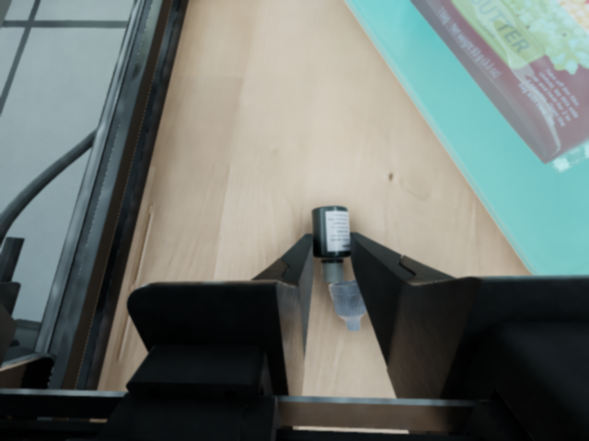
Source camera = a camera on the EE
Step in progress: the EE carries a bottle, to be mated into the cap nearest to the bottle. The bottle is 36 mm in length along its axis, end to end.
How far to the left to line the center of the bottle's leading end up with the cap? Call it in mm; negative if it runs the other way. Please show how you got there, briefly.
Leading end at (332, 280), cap at (345, 283)
Gap along the axis ≈ 2.1 mm
Pushed straight in, it lands at (333, 285)
Its miss has a component of 12.3 px to the left
Scale that way ≈ 2.06 px/mm
Offset = 12.3 / 2.06 = 6.0 mm
=> -6.0
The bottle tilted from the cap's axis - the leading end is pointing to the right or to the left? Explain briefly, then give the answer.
Leading end at (332, 280)
30 mm back along its center line: (329, 220)
If it were straight, that would be at (322, 221)
The difference has a component of 7.0 px to the right
At about 1.96 px/mm, that's 7.0 / 1.96 = 3.6 mm
Its back end leans asin(3.6 / 30) = 7° that way, so its leading end points to the left
=> Left
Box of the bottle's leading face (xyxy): [321, 279, 344, 282]
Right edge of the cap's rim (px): (360, 281)
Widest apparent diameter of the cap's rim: 30 px
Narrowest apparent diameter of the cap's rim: 4 px
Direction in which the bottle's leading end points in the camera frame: [0.03, 0.99, -0.13]
